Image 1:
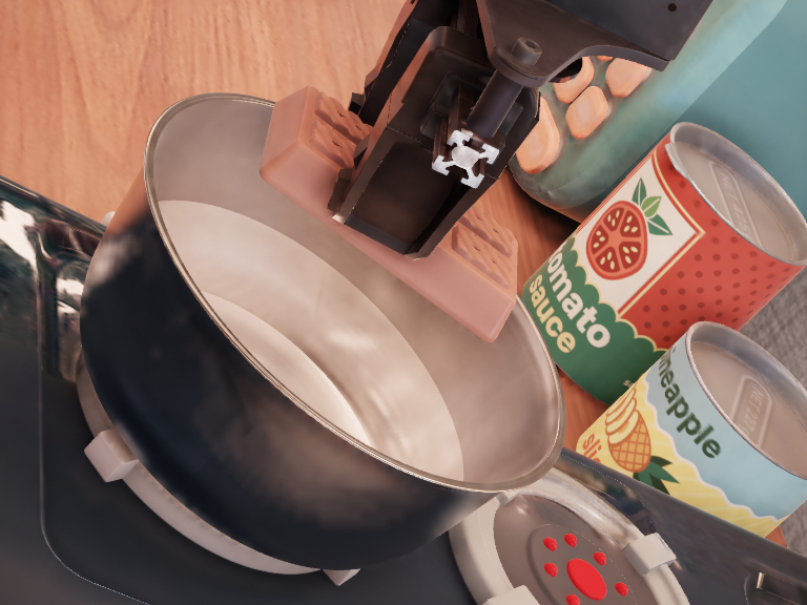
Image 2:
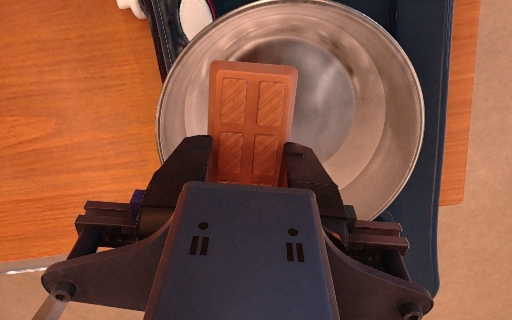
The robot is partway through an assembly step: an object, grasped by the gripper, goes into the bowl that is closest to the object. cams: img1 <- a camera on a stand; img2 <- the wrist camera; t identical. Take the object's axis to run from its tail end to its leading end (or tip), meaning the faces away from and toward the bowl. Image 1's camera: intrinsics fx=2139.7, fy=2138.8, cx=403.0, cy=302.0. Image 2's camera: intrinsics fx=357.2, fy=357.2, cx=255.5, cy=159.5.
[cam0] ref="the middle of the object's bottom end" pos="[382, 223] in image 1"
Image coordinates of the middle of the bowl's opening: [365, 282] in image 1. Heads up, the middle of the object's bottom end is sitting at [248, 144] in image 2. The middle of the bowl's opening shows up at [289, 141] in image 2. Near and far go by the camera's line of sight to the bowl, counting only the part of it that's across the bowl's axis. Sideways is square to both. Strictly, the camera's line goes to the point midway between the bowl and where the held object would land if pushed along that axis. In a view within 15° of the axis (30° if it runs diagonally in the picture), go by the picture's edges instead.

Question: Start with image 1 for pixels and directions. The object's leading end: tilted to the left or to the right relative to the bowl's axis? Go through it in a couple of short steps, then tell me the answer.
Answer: Leading end at [382, 223]
10 mm back along its center line: [409, 195]
If it were straight, that would be at [408, 194]
The difference has a component of 1.9 px to the right
At about 4.39 px/mm, that's 1.9 / 4.39 = 0.4 mm
Its tail end leans asin(0.4 / 10) = 2° that way, so its leading end points to the left
Answer: Left
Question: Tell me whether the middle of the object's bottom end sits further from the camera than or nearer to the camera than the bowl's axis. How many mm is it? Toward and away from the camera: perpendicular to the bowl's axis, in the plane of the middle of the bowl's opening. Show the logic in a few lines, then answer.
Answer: Image 1: leading end at [382, 223], bowl at [365, 282]
Image 2: leading end at [248, 144], bowl at [289, 141]
Let g be the gap along the axis, d the offset away from image 1's camera, and s the offset to the right in image 1
s ≈ -6.2 mm
In image 1 it looks 12.7 mm out along the axis: 0.89 g + 0.46 d = 12.7
In image 2 it looks -17.2 mm across the axis (right is positive): -0.81 d + 0.59 s = -17.2
Solving: g = 5.6 mm, d = 16.7 mm
Answer: 16.7 mm further
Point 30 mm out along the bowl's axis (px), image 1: [447, 192]
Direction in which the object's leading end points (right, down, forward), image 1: [-0.64, 0.63, 0.45]
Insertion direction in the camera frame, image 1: [-0.60, 0.65, 0.46]
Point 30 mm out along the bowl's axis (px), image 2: [295, 170]
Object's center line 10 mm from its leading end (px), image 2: [247, 152]
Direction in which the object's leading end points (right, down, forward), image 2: [-0.01, -0.36, 0.93]
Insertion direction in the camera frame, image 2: [0.00, -0.40, 0.92]
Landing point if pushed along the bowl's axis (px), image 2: [248, 139]
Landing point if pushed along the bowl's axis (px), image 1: [367, 239]
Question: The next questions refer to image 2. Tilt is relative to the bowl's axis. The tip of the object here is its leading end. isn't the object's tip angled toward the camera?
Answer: no
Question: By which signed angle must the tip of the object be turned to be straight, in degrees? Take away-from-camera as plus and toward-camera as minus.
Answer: -2°
